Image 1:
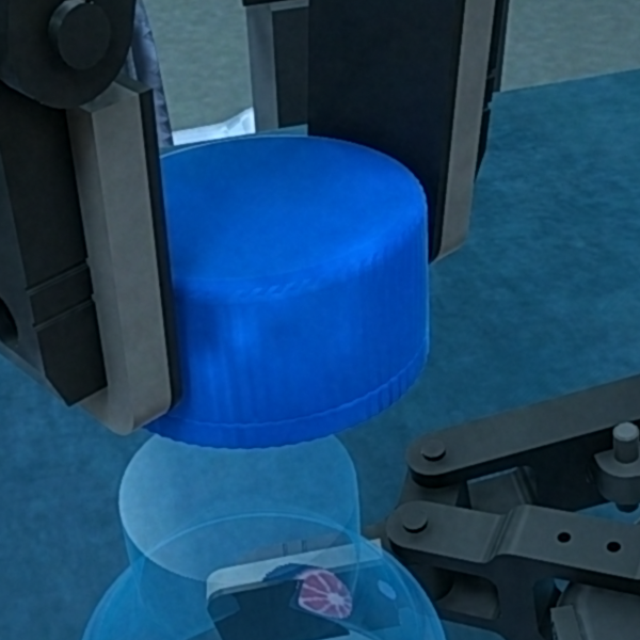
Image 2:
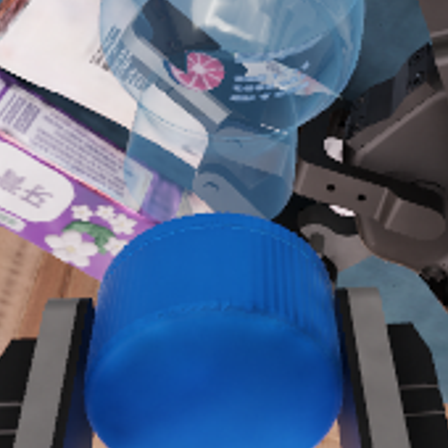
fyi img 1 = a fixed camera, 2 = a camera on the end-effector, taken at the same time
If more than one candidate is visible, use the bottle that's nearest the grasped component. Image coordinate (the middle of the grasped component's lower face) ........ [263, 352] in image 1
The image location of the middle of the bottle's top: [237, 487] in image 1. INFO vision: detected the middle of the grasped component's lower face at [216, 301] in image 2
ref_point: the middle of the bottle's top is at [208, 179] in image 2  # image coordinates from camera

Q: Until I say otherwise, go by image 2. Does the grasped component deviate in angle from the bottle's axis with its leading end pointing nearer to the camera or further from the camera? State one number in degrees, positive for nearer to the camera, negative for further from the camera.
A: -9.1
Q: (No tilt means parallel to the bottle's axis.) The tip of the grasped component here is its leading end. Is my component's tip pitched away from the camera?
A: Yes.
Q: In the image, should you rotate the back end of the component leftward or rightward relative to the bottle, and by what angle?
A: Leftward, 4.4°
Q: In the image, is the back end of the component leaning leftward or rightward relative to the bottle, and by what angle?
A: Rightward, 4.4°
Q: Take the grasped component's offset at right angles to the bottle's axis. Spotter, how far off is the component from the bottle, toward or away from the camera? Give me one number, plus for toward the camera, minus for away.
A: -3 mm
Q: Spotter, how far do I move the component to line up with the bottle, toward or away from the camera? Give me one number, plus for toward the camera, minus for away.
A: +3 mm
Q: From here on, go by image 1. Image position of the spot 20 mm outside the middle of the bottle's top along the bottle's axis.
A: [225, 383]
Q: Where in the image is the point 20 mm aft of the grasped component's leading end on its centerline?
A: [246, 202]
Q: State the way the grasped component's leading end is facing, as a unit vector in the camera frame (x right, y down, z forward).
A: [0.11, 0.77, 0.63]
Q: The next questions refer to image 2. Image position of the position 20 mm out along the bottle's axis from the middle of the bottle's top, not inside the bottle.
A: [195, 266]
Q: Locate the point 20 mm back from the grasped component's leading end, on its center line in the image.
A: [214, 405]
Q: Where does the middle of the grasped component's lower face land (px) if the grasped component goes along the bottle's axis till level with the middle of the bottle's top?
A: [229, 191]
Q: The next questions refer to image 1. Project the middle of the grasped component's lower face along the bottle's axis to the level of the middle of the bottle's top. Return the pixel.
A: [273, 483]
